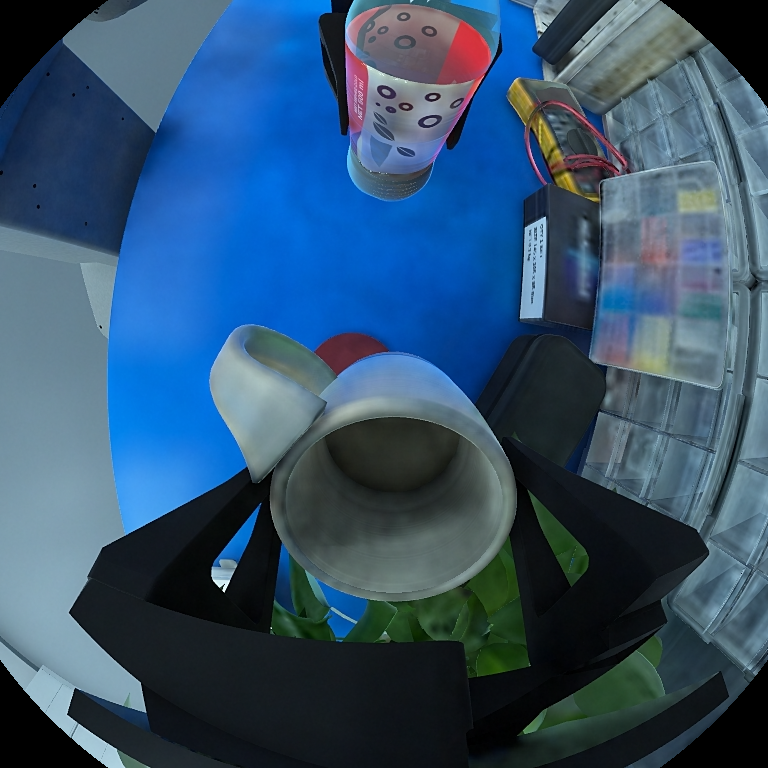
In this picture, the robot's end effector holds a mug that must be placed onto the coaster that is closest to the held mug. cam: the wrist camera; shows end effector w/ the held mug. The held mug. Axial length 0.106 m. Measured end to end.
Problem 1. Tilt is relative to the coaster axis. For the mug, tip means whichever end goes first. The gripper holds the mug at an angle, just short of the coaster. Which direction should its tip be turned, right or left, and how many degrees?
Left, 6 degrees
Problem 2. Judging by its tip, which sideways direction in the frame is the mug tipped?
Right
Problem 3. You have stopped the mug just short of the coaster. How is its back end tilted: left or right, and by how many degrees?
Left, 6°
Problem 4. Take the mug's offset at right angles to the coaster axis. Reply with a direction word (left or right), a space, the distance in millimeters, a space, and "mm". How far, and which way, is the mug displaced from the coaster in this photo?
right 22.6 mm
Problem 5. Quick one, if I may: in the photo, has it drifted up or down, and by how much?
Down, 6.5 mm
